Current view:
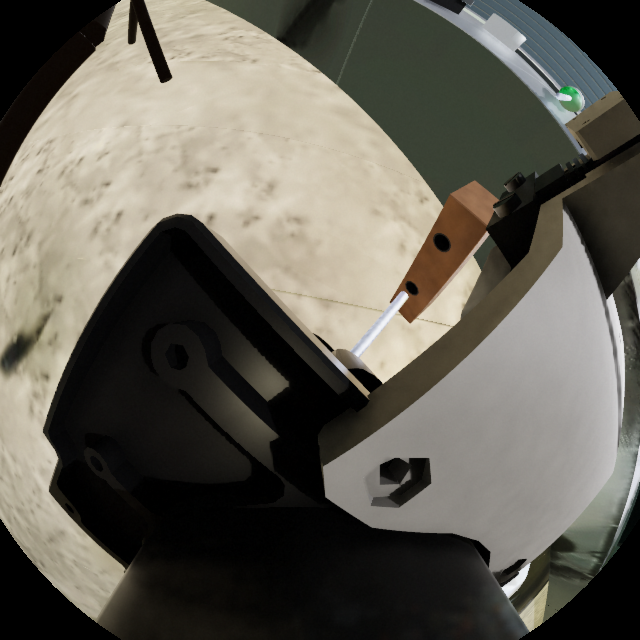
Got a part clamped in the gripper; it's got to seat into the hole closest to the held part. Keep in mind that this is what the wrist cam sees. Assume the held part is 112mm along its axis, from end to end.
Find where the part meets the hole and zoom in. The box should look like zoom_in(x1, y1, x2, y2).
zoom_in(360, 250, 460, 350)
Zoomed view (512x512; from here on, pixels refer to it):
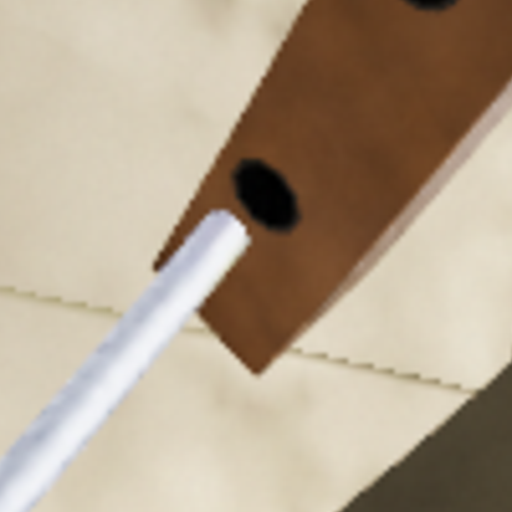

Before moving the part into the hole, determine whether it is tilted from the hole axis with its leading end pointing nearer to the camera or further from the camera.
Further

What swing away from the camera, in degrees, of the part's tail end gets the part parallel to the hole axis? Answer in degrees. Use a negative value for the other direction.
4.6

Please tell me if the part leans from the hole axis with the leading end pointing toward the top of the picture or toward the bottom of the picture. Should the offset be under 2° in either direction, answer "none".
Up

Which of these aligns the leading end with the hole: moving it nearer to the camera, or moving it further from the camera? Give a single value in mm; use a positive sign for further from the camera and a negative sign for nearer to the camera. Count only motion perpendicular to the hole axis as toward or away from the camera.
1.5

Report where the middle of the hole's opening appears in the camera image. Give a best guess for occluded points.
(265, 196)

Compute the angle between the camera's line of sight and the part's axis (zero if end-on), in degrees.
51.1

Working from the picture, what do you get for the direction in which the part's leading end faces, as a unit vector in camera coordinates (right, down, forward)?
[0.66, -0.65, 0.38]

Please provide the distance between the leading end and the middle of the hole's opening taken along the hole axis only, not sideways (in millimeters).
8.8

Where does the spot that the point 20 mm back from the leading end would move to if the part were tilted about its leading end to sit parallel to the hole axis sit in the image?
(117, 322)

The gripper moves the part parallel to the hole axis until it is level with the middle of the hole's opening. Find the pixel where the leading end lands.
(272, 192)
